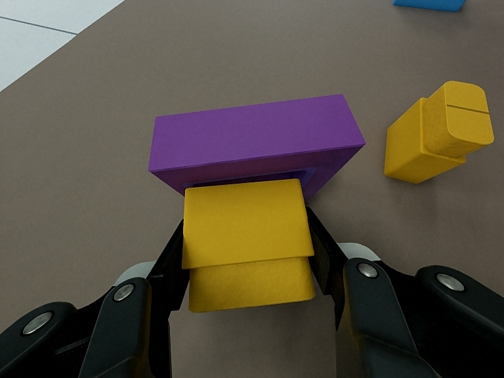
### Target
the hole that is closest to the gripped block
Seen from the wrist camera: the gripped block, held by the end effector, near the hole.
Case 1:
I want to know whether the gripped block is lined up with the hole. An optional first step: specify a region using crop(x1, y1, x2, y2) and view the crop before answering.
crop(130, 98, 410, 378)
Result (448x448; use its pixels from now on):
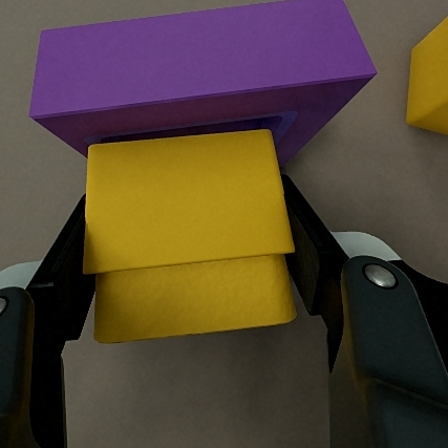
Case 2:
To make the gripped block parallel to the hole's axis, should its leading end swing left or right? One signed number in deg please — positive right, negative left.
-1
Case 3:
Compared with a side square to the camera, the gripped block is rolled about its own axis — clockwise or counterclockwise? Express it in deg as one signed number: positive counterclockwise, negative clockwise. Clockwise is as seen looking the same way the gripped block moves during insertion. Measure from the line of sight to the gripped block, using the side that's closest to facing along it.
+1
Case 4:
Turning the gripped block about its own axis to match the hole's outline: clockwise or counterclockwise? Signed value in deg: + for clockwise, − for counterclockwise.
-2
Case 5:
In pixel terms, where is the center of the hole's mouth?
(193, 144)
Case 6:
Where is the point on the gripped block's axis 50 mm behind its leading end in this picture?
(194, 300)
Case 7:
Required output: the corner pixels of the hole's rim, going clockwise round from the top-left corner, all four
(97, 138), (285, 114), (264, 148), (125, 166)
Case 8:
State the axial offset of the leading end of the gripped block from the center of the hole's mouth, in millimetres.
2.6 mm
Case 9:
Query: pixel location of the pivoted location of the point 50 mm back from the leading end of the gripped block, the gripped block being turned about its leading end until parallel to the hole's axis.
(198, 300)
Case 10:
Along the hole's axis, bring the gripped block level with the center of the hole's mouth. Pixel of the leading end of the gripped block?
(182, 145)
